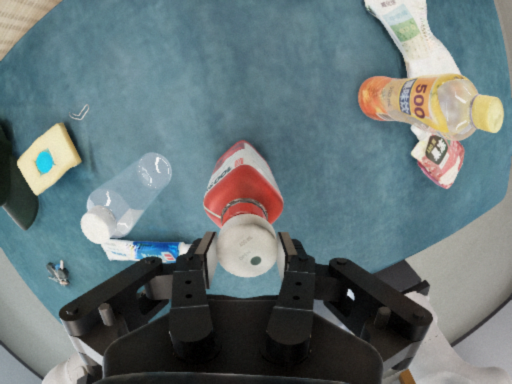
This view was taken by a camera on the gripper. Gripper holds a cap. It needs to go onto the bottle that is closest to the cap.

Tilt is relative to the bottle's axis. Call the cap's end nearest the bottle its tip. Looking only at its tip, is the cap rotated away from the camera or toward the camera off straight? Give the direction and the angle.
Away from the camera, 8°
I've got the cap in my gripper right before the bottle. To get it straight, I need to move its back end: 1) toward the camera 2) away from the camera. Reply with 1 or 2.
2
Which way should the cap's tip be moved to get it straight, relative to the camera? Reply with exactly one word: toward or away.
toward
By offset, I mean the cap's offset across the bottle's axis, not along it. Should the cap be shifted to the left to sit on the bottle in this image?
Yes
